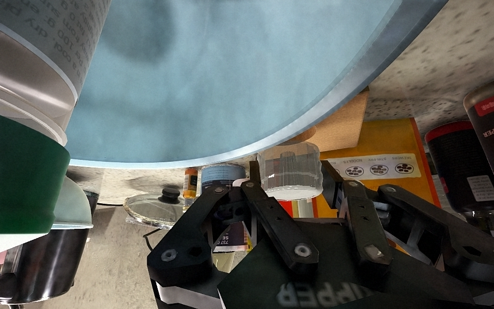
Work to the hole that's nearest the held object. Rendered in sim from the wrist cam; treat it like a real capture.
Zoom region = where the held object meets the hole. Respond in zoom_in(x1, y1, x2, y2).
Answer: zoom_in(220, 80, 360, 220)
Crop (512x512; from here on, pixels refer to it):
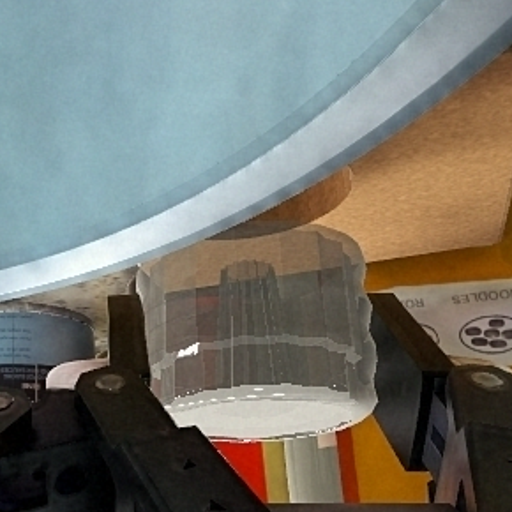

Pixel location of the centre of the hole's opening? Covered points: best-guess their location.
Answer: (240, 197)

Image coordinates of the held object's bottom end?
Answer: (247, 269)

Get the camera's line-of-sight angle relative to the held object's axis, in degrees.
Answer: 67 degrees

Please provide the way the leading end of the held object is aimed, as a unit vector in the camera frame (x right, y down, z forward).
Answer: [0.00, -0.92, 0.40]

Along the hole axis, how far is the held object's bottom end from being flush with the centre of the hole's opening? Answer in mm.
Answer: 19.5 mm

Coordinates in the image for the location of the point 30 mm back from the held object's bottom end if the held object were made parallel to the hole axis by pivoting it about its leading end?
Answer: (260, 400)

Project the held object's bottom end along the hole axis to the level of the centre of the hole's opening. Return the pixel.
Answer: (239, 192)

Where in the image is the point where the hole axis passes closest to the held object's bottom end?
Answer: (247, 273)

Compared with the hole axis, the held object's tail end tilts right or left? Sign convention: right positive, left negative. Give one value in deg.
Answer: -1

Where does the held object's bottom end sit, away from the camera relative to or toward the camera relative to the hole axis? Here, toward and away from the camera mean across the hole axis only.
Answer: toward

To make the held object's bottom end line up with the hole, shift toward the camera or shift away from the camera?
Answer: away

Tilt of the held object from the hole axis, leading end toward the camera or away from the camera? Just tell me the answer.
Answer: away

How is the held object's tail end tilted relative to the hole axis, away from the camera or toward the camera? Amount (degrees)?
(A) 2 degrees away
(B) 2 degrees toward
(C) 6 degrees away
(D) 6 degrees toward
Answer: B

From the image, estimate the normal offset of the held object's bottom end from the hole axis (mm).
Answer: 2.7 mm
